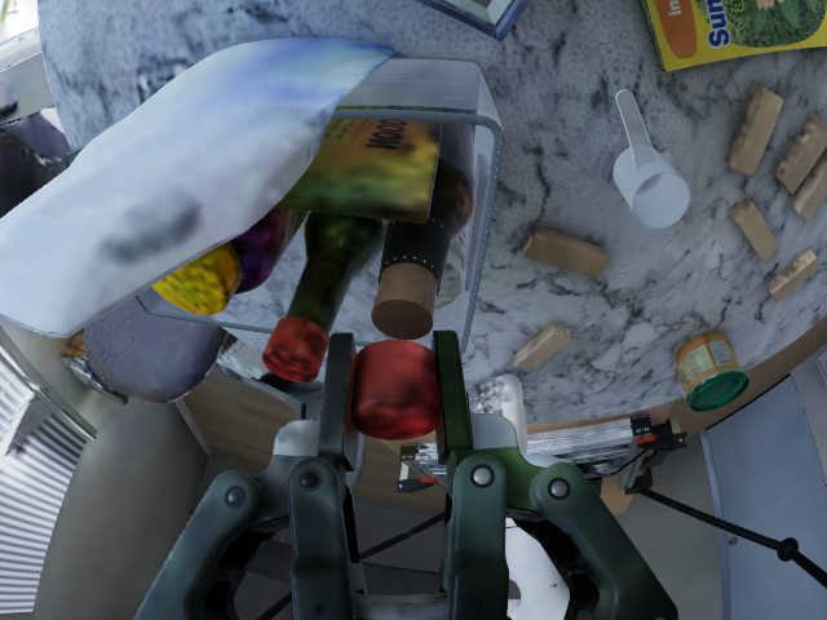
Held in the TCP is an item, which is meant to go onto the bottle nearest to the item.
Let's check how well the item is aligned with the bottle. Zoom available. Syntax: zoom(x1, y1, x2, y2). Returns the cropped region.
zoom(330, 240, 530, 440)
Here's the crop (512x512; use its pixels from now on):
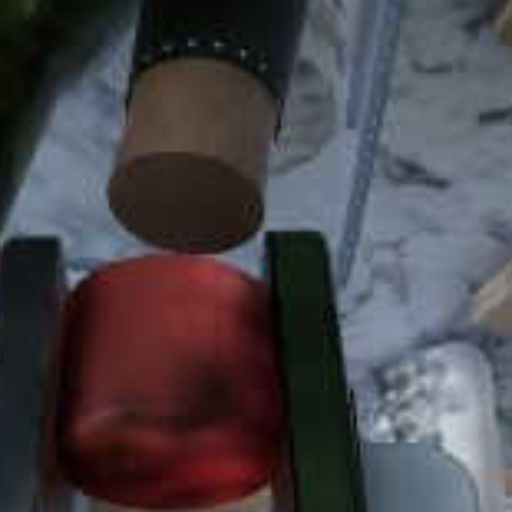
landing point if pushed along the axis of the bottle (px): [189, 207]
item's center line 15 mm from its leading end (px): [169, 428]
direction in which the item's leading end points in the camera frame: [-0.04, -0.73, 0.69]
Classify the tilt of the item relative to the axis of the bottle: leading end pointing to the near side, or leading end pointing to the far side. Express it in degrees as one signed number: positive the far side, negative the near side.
3
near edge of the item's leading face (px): [180, 251]
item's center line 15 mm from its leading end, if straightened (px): [148, 428]
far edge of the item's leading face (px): [158, 373]
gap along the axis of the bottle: 17.6 mm
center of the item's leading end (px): [168, 318]
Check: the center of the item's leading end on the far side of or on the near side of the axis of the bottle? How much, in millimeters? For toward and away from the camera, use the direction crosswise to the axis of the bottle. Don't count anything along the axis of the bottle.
far side, 0.1 mm
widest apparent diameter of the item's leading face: 212 px
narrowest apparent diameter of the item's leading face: 123 px
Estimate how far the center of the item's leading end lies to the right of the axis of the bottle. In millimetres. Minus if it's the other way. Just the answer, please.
0.6
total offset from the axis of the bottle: 0.6 mm
